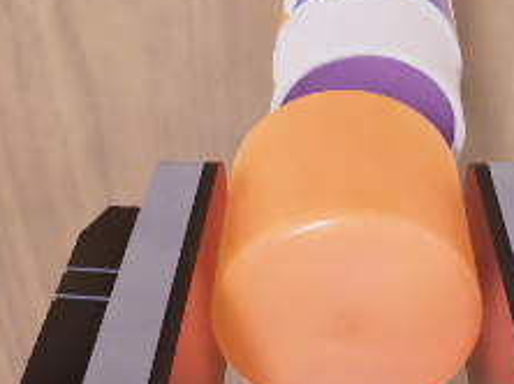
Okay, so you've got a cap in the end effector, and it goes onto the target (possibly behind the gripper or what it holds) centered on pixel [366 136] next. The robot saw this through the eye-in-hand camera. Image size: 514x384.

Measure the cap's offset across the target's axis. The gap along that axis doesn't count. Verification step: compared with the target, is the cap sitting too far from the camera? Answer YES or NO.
YES

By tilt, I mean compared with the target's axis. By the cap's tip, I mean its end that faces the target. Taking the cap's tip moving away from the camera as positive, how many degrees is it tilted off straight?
4°

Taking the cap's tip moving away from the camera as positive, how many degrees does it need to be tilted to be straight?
-4°

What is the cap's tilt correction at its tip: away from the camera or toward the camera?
The tip needs 4° toward the camera.

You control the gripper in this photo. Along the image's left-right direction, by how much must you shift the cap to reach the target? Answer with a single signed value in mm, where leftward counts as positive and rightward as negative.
-2 mm

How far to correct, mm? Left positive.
-2 mm

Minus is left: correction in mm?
2 mm

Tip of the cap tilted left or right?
Left

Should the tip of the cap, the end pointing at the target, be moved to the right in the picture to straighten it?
Yes
